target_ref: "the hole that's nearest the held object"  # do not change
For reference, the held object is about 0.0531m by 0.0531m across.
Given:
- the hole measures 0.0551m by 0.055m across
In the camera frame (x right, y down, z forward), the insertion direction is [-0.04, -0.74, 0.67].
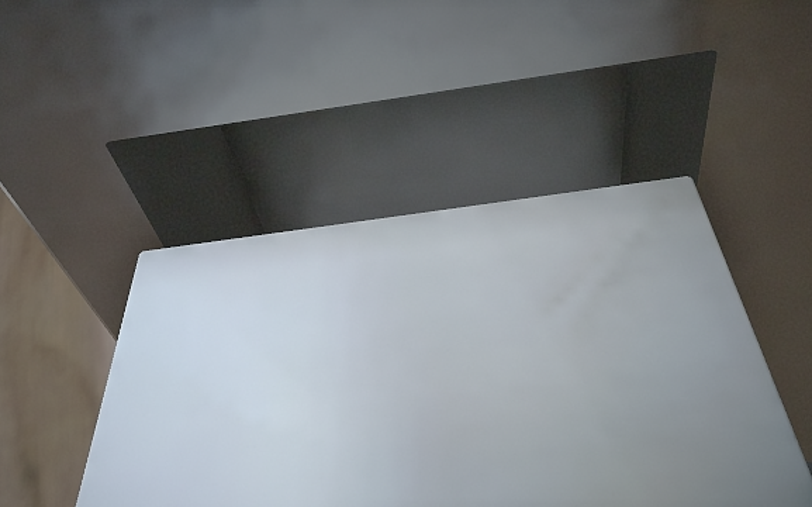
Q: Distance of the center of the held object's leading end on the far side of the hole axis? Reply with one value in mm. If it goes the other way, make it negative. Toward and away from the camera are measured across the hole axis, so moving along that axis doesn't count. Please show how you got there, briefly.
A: Leading end at (441, 366), hole at (439, 290)
Gap along the axis ≈ 4.1 mm
Pushed straight in, it lands at (439, 337)
Its miss has a component of 47.1 px away from the camera
Scale that way ≈ 5.13 px/mm
Offset = 47.1 / 5.13 = 9.2 mm
So: 9.2
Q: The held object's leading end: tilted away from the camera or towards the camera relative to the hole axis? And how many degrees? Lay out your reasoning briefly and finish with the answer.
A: Leading end at (441, 366)
10 mm back along its center line: (447, 442)
If it were straight, that would be at (447, 441)
The difference has a component of 0.1 px away from the camera
At about 4.4 px/mm, that's 0.1 / 4.4 = 0.0 mm
Its back end leans asin(0.0 / 10) = 0° that way
So: 0°
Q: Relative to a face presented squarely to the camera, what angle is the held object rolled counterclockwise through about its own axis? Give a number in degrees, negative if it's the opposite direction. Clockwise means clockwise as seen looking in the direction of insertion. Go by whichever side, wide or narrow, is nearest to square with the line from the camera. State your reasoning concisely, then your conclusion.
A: Across its leading end, its midline runs from (227, 391) to (667, 339)
Square to the camera, that would run from (221, 381) to (665, 349)
So it's rolled about 5° counterclockwise
So: 5
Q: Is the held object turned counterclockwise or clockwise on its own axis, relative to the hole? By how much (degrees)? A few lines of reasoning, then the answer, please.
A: Across its leading end, its midline runs from (227, 391) to (667, 339)
Matched to the hole, that would run from (226, 391) to (667, 339)
So it's rolled about 0°
So: 0°
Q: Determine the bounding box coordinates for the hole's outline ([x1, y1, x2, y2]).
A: [103, 48, 719, 434]
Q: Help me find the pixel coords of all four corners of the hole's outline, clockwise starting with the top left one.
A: (103, 142), (719, 48), (663, 389), (272, 434)
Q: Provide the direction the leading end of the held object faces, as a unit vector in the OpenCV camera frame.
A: [-0.04, -0.75, 0.66]
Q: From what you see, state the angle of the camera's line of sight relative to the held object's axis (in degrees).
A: 57
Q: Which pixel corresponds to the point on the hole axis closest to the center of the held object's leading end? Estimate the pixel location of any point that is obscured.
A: (442, 319)
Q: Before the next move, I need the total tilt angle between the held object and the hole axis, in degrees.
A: 0
